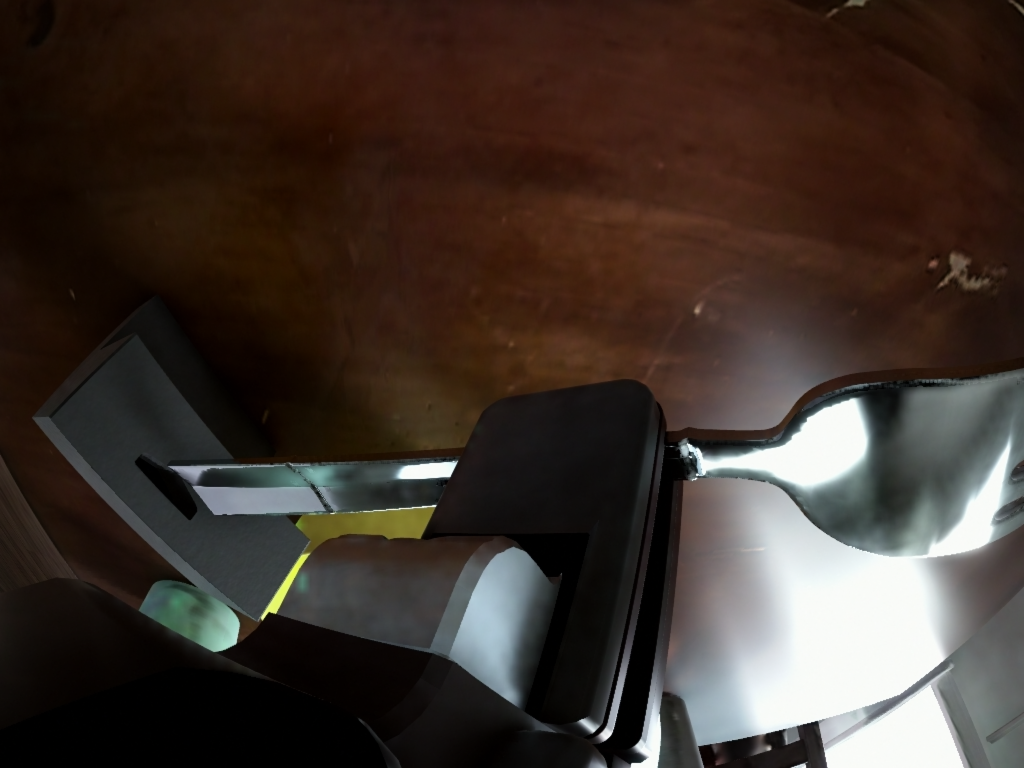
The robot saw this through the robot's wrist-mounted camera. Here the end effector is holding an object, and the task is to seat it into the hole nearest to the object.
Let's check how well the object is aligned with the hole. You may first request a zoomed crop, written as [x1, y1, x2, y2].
[110, 320, 460, 670]
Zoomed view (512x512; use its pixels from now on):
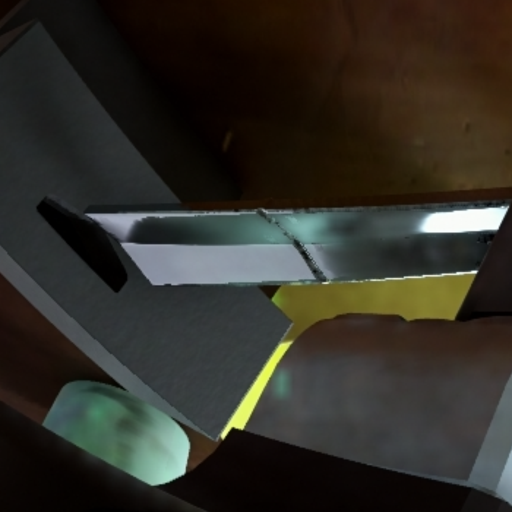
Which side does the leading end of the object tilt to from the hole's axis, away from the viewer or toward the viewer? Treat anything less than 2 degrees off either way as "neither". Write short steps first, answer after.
If it were straight, the object would be seen about 24° from end-on
It's seen about 25° from end-on
Its back end leans 25 - 24 = 1° away from the viewer, so its leading end points toward the viewer
Answer: neither
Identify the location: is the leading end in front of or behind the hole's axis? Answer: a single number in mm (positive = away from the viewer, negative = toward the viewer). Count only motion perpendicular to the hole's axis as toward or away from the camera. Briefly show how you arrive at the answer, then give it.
Leading end at (120, 243), hole at (88, 238)
Gap along the axis ≈ 7.8 mm
Pushed straight in, it lands at (104, 239)
Its miss has a component of 15.7 px away from the viewer
Scale that way ≈ 5.06 px/mm
Offset = 15.7 / 5.06 = 3.1 mm
Answer: +3.1
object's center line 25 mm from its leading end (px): (192, 243)
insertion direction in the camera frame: [-0.86, 0.06, 0.51]
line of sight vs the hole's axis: 22 degrees
